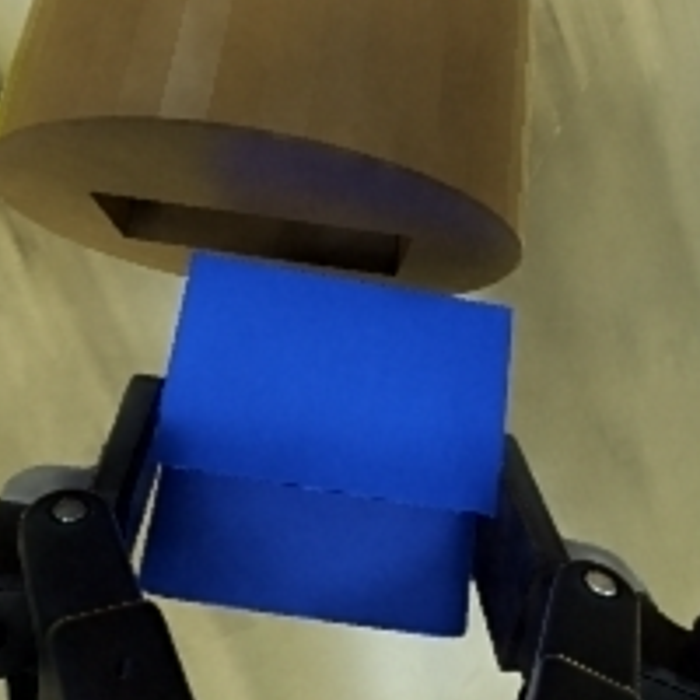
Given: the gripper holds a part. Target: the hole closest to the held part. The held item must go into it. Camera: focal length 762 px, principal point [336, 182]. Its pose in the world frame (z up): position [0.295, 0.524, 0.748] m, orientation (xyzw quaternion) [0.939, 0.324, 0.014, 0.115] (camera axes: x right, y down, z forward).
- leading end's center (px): [344, 295]
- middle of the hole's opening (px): [255, 237]
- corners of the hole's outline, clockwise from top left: [86, 190], [413, 237], [396, 276], [124, 237]
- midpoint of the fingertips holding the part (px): [320, 437]
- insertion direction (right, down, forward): [0.14, -0.92, 0.36]
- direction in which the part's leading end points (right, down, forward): [0.15, -0.93, 0.35]
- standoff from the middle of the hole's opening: 8.9 mm
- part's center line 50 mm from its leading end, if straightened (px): [309, 554]
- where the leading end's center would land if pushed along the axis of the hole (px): [350, 254]
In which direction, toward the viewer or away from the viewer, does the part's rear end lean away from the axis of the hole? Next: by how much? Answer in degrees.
away, 0.6°
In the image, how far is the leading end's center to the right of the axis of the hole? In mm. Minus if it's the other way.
20.7
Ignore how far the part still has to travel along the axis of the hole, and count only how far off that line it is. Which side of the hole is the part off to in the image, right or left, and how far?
Right, 20.7 mm
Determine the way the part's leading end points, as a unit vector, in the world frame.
[-0.41, 0.73, -0.55]
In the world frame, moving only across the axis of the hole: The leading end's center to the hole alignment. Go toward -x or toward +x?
-x
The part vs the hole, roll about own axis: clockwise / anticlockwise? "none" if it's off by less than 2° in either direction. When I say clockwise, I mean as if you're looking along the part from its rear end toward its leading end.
clockwise
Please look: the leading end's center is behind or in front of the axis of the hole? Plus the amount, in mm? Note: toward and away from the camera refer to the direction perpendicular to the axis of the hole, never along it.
Unclear from this view: somewhere between 6.0 mm in front and 6.0 mm behind. I'd look again from closer, or from another side.
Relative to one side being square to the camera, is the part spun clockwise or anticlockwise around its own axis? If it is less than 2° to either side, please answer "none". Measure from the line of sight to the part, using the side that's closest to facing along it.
clockwise
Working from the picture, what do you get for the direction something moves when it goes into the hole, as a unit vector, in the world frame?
[-0.42, 0.72, -0.56]
